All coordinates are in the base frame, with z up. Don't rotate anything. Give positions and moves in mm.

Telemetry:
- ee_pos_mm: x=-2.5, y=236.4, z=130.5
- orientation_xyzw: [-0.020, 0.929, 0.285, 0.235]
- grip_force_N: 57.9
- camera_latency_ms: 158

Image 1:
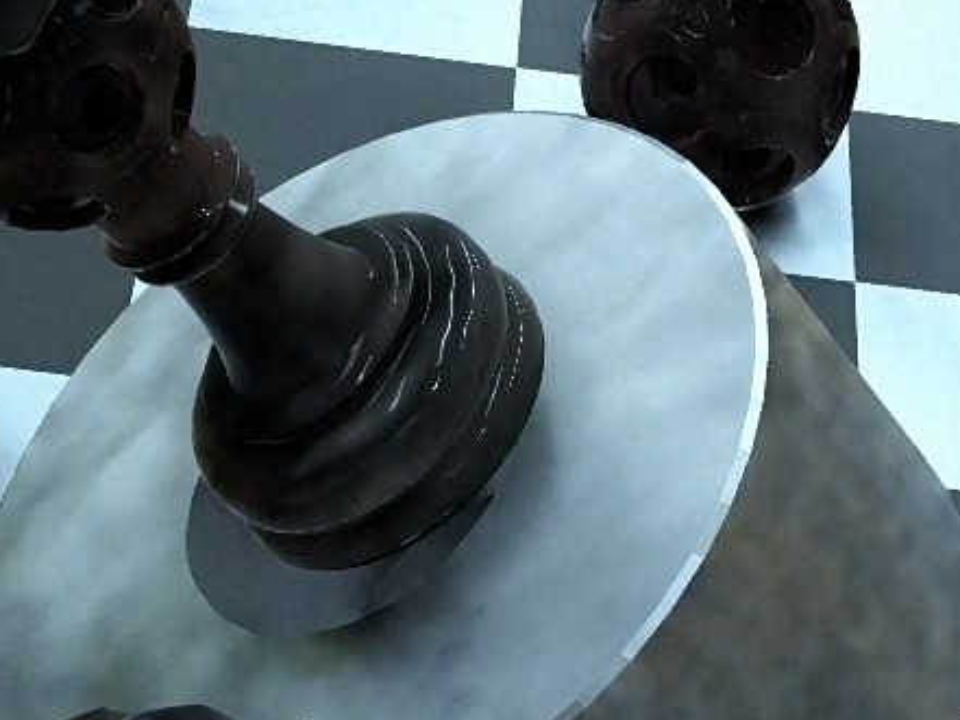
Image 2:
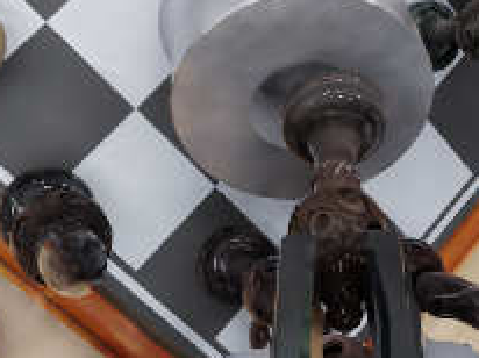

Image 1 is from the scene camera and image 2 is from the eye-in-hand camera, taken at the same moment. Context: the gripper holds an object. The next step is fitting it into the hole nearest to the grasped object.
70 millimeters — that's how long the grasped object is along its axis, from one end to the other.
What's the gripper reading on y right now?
236.4 mm
